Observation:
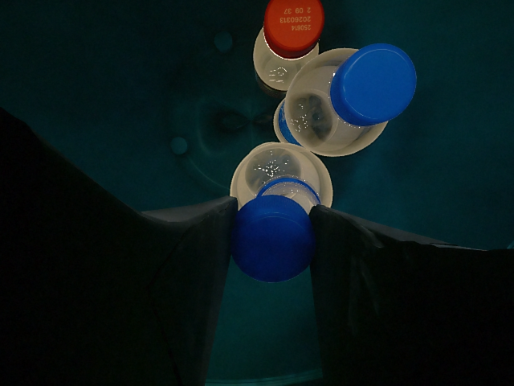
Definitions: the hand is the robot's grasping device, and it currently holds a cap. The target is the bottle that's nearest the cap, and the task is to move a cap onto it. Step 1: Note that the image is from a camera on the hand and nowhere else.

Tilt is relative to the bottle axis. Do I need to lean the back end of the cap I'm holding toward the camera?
Yes.

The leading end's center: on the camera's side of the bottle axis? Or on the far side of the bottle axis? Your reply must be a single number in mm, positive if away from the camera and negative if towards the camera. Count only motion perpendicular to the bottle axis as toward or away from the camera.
1.3
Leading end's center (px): (271, 231)
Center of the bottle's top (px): (290, 219)
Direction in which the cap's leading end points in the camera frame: [0.01, -0.36, 0.93]
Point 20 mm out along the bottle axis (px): (296, 235)
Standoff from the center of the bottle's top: 5.7 mm
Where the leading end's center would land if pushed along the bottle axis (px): (271, 227)
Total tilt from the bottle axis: 11.0°
